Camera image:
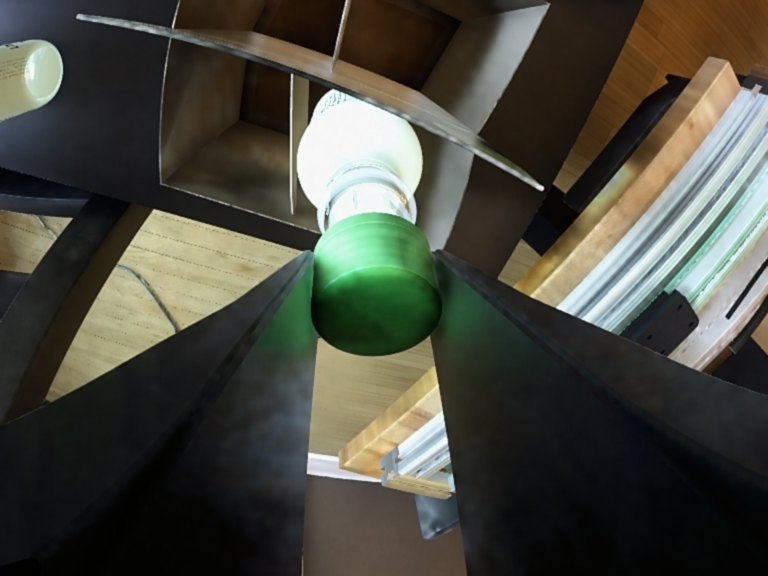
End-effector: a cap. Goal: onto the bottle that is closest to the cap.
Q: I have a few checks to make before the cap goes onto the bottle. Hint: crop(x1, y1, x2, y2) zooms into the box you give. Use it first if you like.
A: crop(250, 170, 440, 360)
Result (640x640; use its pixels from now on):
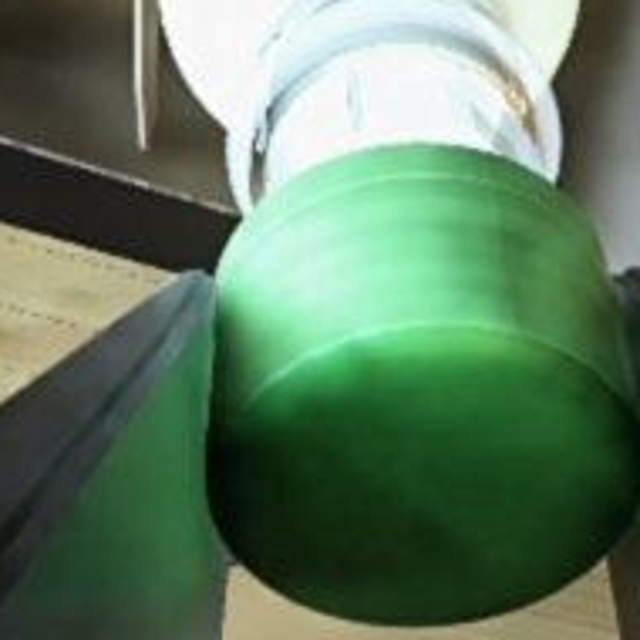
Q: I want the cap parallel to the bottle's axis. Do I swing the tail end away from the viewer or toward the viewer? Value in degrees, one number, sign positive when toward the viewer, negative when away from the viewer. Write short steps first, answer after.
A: Leading end at (412, 309)
10 mm back along its center line: (422, 417)
If it were straight, that would be at (424, 397)
The difference has a component of 21.0 px away from the viewer
At about 14.08 px/mm, that's 21.0 / 14.08 = 1.5 mm
Its tail end leans asin(1.5 / 10) = 9° that way, so its leading end points toward the viewer
=> +9
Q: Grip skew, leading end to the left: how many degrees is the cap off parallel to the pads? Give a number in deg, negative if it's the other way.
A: +1
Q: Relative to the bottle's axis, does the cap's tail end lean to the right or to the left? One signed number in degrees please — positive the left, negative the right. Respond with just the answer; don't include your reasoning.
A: +2
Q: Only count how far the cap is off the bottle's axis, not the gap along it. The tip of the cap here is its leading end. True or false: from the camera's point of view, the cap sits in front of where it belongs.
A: False
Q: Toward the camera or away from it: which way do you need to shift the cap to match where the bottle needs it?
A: Toward
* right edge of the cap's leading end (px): (610, 286)
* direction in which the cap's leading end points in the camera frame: [-0.08, -0.68, 0.73]
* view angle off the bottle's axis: 29 deg
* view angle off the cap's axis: 39 deg
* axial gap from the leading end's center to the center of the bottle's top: 4.8 mm
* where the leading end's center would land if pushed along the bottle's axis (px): (407, 273)
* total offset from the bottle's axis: 0.8 mm
